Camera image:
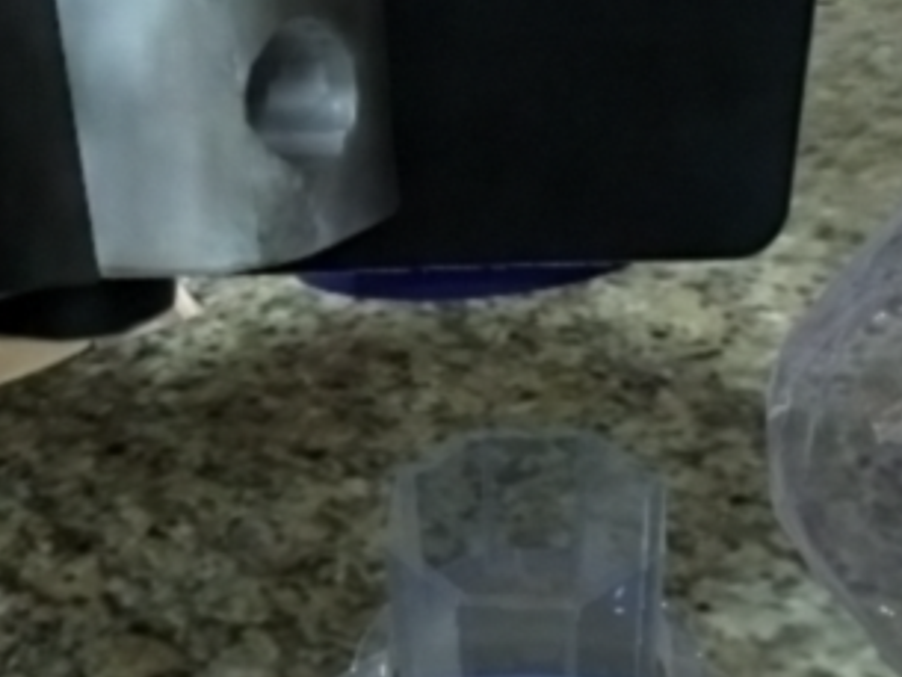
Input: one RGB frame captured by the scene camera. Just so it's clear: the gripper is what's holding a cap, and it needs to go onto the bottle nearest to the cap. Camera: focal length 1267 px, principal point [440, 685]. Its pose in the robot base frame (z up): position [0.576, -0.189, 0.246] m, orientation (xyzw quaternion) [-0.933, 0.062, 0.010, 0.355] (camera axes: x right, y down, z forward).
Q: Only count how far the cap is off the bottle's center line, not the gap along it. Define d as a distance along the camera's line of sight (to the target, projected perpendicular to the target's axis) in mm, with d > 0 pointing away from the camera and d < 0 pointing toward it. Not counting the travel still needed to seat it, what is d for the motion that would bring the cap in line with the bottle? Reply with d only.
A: -10.5

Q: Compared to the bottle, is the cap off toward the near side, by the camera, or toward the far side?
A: Toward the far side, 10.5 mm.

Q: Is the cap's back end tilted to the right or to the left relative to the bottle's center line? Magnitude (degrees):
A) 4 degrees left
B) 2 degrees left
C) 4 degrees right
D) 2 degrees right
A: B

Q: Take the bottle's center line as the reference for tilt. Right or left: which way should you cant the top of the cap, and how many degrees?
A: Right, 2 degrees

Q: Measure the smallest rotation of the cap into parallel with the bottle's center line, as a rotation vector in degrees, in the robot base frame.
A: [15, 0, 0]

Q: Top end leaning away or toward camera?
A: away

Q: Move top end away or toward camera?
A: toward

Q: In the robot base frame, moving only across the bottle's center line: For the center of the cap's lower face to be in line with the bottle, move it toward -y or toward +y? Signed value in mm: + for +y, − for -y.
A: -10.8

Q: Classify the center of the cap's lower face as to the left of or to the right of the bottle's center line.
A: Left

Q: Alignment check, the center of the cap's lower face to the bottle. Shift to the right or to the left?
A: Right

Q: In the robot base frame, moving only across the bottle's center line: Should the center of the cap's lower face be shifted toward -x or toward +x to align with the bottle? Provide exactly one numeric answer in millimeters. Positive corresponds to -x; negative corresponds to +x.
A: -2.2
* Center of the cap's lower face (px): [474, 243]
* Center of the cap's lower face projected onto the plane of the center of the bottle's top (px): [483, 431]

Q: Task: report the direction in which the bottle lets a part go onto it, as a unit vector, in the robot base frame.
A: [0.00, 0.00, -1.00]
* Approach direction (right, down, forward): [0.06, 0.66, 0.75]
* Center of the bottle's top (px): [527, 509]
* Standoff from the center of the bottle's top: 17.7 mm
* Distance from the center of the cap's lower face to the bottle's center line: 11.1 mm
